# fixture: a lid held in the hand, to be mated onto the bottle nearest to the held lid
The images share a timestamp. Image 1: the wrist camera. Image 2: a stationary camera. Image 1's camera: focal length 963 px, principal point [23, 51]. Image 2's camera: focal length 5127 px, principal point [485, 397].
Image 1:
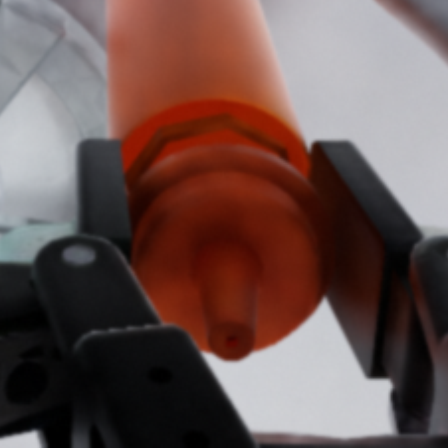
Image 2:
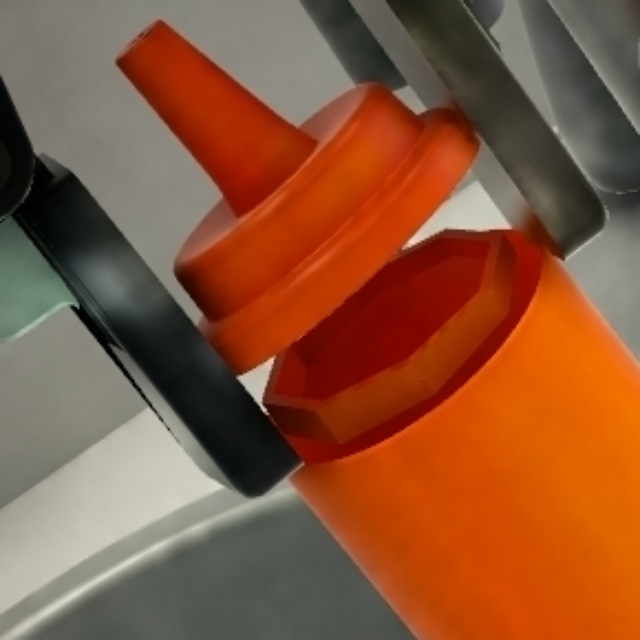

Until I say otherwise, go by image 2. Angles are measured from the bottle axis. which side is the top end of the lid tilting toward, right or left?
left
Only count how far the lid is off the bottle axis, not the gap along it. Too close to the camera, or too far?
Too close.
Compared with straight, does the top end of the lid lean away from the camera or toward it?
away
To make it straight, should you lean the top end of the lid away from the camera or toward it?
toward
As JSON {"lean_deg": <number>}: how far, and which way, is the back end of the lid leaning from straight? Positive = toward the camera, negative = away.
{"lean_deg": -11}
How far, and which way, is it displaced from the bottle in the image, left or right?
1.0 mm right
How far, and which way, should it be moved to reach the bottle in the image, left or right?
1.0 mm left
